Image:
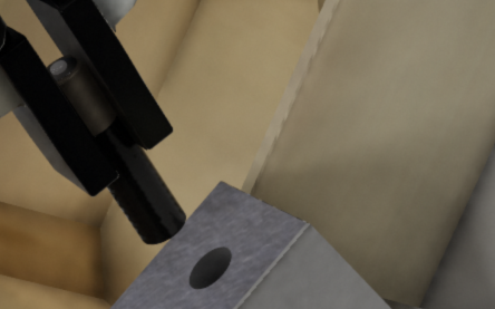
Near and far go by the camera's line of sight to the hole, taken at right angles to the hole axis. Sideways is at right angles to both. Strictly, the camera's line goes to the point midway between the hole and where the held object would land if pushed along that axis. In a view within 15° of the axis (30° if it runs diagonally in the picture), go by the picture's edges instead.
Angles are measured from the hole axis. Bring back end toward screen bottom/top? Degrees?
Toward screen bottom, 10°
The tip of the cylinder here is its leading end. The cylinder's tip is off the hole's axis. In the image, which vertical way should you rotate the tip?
Up
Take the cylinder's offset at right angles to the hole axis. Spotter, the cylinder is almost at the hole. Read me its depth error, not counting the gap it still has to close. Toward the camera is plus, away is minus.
-3.2 mm
